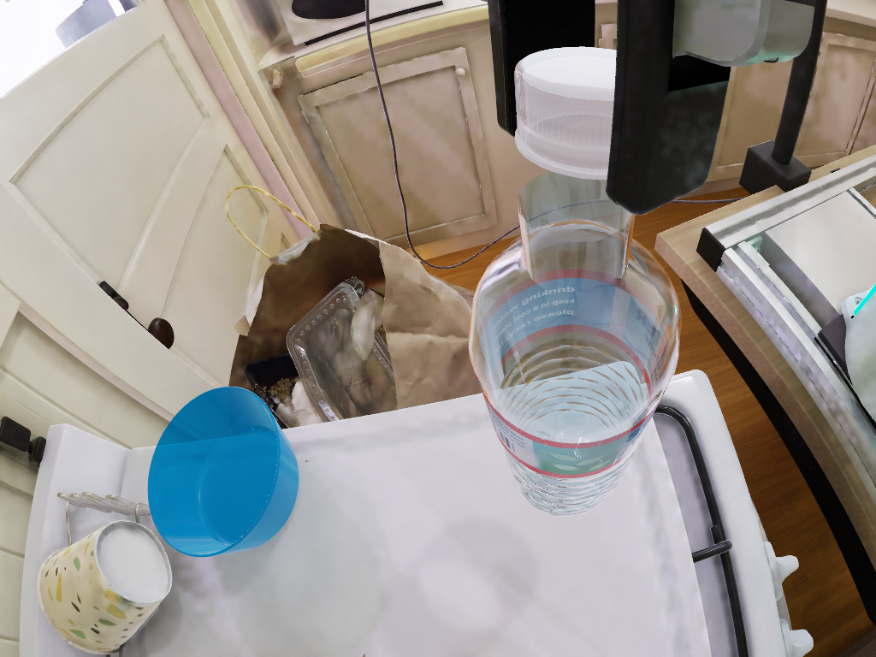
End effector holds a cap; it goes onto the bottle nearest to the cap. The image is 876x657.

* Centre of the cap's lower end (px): (590, 140)
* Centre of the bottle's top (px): (576, 200)
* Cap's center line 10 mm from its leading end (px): (592, 90)
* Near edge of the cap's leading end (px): (593, 179)
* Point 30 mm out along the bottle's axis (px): (569, 62)
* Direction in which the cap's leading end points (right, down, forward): [0.16, 0.61, 0.77]
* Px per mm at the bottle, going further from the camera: 3.1
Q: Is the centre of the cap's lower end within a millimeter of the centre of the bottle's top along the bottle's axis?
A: No
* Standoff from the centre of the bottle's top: 1.4 cm
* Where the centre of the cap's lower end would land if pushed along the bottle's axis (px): (590, 195)
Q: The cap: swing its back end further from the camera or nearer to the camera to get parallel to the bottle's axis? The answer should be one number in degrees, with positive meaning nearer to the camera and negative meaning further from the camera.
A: 5
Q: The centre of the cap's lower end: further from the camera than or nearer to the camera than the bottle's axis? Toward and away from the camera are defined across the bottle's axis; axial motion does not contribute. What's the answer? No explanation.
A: Further
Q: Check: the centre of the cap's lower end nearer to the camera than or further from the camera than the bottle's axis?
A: Further
